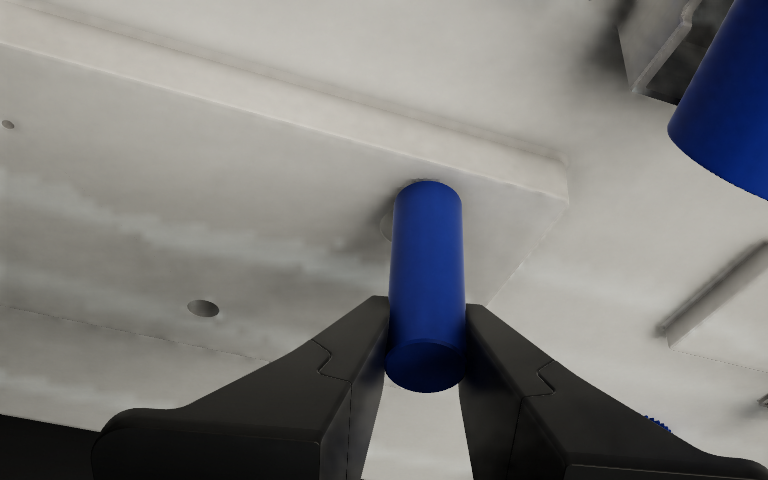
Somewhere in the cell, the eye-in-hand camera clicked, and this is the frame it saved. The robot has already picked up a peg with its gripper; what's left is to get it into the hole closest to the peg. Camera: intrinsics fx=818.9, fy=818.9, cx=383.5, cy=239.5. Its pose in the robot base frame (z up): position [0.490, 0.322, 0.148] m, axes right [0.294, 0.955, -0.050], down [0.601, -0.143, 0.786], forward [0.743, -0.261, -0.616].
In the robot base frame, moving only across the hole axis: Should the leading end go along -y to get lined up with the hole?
Yes
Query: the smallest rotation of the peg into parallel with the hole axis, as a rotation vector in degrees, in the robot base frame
[3, 10, 0]
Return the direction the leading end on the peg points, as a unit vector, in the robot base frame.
[0.17, -0.05, -0.98]
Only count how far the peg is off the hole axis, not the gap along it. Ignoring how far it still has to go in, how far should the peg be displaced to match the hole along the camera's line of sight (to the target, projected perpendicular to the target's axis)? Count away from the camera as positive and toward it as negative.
+10.9 mm
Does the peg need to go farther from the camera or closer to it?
Farther from the camera, by 10.9 mm.
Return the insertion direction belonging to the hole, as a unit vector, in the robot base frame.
[0.00, 0.00, -1.00]
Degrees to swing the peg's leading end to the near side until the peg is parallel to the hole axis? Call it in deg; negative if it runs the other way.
+10
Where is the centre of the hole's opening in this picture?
(414, 227)
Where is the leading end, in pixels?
(427, 206)
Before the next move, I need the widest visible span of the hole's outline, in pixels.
68 px
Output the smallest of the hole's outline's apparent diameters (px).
42 px
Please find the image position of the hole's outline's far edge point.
(413, 248)
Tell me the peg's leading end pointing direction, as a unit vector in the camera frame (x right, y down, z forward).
[0.05, -0.66, 0.75]
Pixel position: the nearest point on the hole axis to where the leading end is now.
(414, 234)
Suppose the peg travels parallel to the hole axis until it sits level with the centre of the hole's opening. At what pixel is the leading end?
(428, 199)
